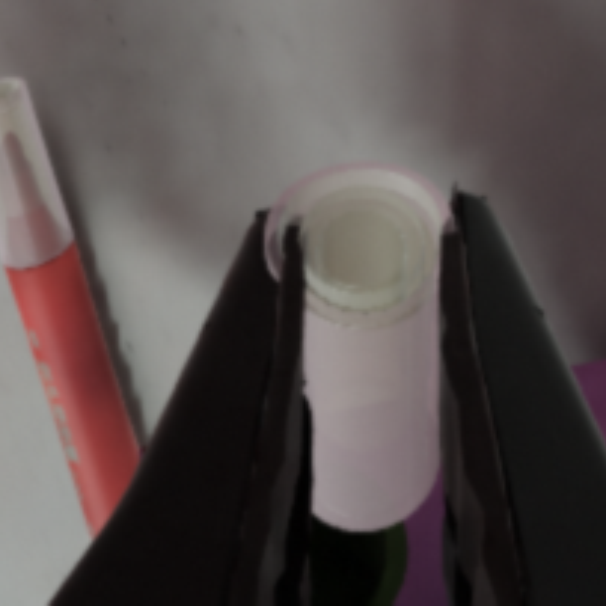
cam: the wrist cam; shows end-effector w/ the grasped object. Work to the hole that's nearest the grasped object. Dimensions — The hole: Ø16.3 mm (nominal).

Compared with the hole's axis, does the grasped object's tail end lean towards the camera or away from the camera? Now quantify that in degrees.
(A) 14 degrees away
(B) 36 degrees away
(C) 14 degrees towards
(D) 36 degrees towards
C
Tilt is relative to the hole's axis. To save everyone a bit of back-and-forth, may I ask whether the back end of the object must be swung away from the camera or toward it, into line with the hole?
Away
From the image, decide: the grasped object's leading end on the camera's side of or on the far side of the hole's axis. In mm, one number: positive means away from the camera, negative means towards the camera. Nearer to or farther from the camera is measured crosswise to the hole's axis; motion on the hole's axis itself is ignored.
4.4
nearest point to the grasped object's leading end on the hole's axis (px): [301, 493]
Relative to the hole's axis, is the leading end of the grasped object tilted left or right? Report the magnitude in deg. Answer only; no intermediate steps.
0 degrees
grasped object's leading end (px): [363, 449]
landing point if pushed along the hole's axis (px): [363, 505]
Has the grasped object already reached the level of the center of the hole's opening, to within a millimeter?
no
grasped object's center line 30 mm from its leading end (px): [361, 281]
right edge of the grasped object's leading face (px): [440, 444]
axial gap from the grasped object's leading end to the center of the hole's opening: 8.2 mm
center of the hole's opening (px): [303, 550]
